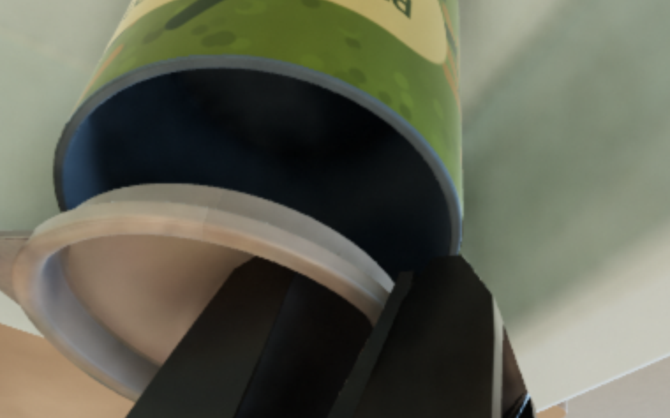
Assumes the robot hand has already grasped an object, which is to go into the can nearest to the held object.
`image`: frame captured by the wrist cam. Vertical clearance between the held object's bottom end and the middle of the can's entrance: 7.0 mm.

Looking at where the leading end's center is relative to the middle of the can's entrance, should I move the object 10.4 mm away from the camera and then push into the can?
Not yet. That move goes the wrong way. Tilt the object's rear end 3° right, pivoting on its leading end. Shift the object 10.4 mm toward the camera. Then slide it straight in.
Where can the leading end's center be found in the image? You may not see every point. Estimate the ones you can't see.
(231, 310)
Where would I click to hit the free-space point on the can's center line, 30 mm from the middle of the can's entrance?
(209, 413)
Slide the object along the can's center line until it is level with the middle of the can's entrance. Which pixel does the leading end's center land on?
(239, 277)
